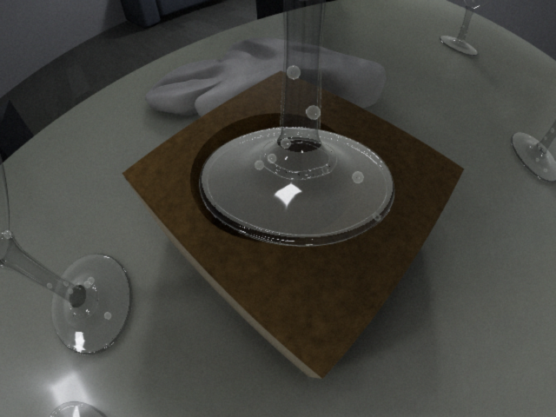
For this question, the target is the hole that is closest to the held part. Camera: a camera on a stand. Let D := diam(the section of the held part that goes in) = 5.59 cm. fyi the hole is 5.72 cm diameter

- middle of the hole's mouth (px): (273, 165)
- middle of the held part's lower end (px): (297, 175)
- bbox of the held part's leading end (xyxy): [199, 133, 393, 249]
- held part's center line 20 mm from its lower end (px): (300, 110)
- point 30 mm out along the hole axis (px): (267, 89)
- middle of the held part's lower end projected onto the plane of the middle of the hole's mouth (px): (297, 192)
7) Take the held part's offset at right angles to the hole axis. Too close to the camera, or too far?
Too close.
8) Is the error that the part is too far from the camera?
No
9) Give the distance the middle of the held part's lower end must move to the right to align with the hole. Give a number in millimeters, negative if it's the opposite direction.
-7
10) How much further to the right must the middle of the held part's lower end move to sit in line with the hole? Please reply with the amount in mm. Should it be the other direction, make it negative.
-7
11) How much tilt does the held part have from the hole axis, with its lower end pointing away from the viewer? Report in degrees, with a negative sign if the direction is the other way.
-16
